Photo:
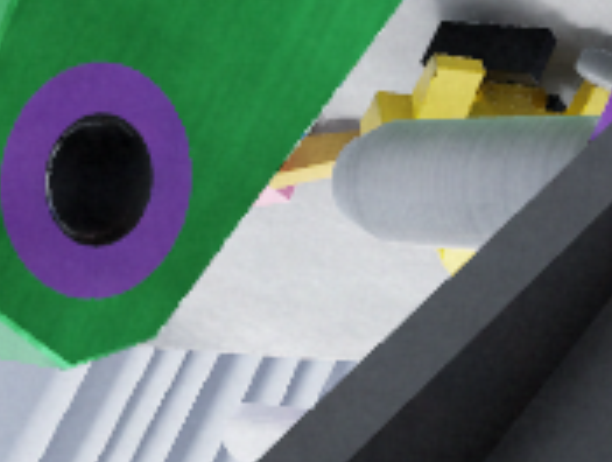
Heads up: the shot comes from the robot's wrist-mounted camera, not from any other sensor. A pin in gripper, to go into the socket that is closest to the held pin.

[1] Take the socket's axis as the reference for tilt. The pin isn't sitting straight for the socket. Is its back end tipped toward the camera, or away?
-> Toward

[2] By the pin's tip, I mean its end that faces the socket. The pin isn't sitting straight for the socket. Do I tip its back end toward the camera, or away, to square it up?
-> Away
